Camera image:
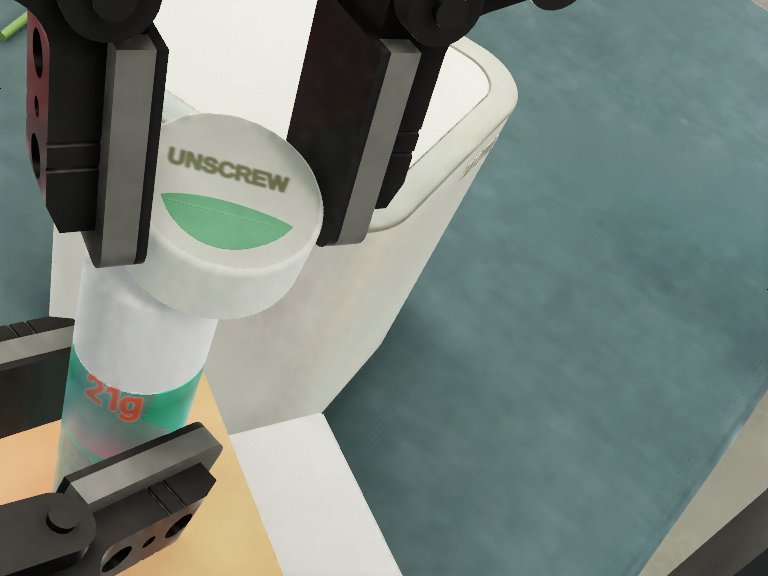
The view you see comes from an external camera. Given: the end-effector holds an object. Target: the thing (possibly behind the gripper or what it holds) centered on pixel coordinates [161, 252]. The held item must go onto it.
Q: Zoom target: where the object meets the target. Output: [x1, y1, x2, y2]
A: [20, 10, 390, 380]
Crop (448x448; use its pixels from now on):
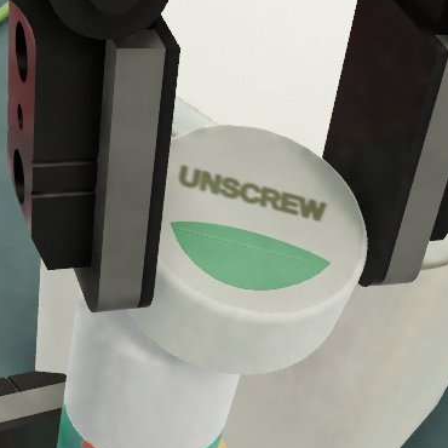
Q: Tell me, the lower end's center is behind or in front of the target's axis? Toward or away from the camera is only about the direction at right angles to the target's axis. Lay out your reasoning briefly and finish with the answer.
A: Lower end at (230, 274), target at (171, 293)
Gap along the axis ≈ 5.0 mm
Pushed straight on, it lands at (224, 298)
Its miss has a component of 7.0 px away from the viewer
Scale that way ≈ 5.23 px/mm
Offset = 7.0 / 5.23 = 1.3 mm
Answer: Behind
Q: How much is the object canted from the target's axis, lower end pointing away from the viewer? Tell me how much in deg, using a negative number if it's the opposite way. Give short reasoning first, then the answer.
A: Lower end at (230, 274)
10 mm back along its center line: (247, 232)
If it were straight, that would be at (243, 222)
The difference has a component of 8.1 px toward the viewer
At about 5.22 px/mm, that's 8.1 / 5.22 = 1.6 mm
Its top leans asin(1.6 / 10) = 9° that way, so its lower end points away from the viewer
Answer: +9
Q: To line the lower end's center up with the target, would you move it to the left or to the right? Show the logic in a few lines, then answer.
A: Lower end at (230, 274), target at (171, 293)
Gap along the axis ≈ 5.0 mm
Pushed straight on, it lands at (224, 298)
Its miss has a component of 52.6 px to the right
Scale that way ≈ 7.32 px/mm
Offset = 52.6 / 7.32 = 7.2 mm
Answer: Left
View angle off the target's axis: 43°
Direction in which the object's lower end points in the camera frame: [-0.37, 0.50, 0.78]
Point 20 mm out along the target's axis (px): (193, 188)
